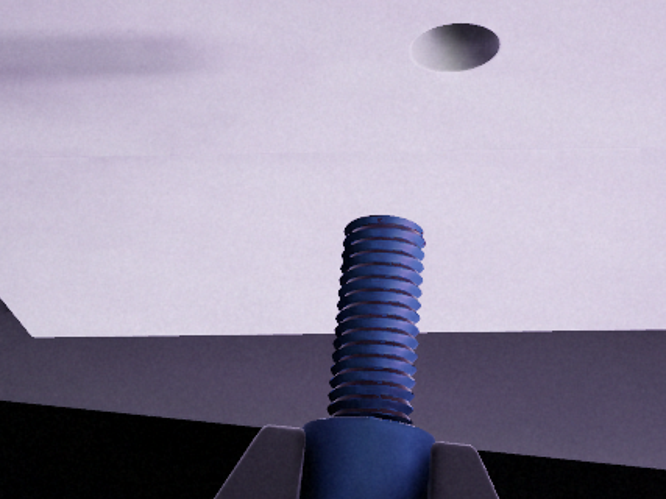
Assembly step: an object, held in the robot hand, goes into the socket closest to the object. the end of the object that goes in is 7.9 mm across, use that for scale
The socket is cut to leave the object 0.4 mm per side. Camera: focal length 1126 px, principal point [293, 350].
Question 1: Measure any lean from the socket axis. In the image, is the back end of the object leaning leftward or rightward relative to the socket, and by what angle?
Leftward, 6.0°
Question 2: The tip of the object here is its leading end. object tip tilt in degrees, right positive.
6.0
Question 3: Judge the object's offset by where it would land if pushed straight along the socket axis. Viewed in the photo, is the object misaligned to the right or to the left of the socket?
Left
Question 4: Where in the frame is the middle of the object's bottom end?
[385, 231]
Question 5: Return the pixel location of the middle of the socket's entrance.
[454, 49]
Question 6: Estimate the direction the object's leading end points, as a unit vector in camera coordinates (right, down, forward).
[0.10, -0.95, 0.29]
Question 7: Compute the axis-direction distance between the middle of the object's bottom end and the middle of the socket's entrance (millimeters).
20
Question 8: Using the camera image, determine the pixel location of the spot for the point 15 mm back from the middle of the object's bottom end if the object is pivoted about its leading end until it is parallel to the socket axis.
[389, 381]
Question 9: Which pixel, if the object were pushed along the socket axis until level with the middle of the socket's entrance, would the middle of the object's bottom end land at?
[379, 51]
